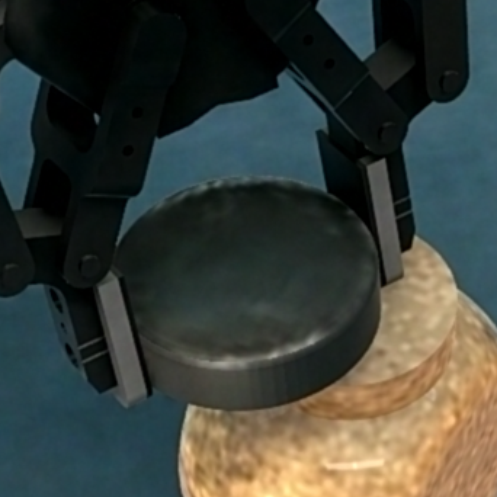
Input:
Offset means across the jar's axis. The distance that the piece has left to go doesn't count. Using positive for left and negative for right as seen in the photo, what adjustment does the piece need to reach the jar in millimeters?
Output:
-24 mm
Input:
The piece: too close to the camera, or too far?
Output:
Too close
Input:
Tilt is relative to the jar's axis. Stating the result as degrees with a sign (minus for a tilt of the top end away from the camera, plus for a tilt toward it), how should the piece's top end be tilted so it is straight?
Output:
+4°
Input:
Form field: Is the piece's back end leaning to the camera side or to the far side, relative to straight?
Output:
The back end leans 4° to the far side.
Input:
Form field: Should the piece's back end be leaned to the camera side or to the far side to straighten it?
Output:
The back end should be leaned 4° to the camera side.
